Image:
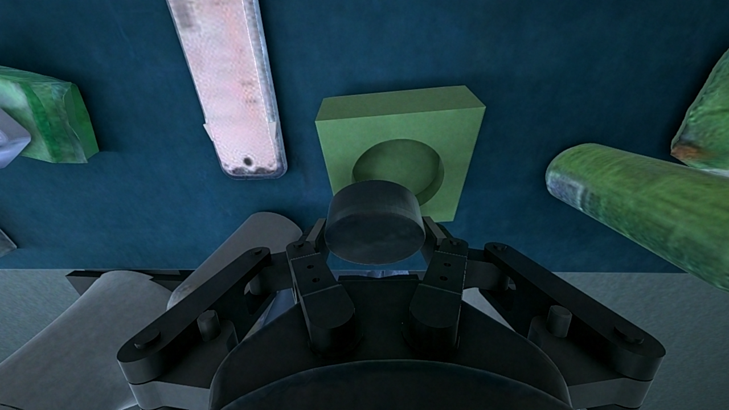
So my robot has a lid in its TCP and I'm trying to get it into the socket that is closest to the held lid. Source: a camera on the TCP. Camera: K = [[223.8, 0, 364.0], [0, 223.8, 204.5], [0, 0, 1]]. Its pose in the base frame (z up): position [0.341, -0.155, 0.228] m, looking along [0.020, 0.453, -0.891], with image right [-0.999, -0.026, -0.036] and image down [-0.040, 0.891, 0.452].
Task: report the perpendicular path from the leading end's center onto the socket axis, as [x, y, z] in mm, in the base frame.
[-17.2, -8.9, 2.2]

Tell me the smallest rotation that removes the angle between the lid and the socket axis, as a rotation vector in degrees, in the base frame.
[4, 0, 0]

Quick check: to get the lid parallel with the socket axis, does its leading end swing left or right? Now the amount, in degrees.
left, 0.5°

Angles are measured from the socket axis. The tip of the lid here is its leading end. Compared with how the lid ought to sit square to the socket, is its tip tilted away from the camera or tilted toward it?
Toward it

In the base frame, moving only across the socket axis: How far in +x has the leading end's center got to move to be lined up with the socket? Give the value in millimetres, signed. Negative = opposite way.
-17.2

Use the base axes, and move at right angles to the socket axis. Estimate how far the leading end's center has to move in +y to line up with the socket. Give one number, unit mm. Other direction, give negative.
-8.9

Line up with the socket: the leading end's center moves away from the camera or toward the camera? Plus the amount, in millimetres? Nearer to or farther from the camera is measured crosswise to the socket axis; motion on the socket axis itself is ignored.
toward, 6.5 mm

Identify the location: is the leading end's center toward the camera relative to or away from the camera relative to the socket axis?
away
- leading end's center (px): (373,212)
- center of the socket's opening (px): (397,180)
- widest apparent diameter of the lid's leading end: 90 px
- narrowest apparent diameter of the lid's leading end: 57 px
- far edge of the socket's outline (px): (398,212)
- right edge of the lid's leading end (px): (419,208)
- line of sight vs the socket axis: 39.0°
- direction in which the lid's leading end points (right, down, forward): [0.00, -0.75, 0.66]
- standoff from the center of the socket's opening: 23.6 mm
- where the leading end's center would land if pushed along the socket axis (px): (373,189)
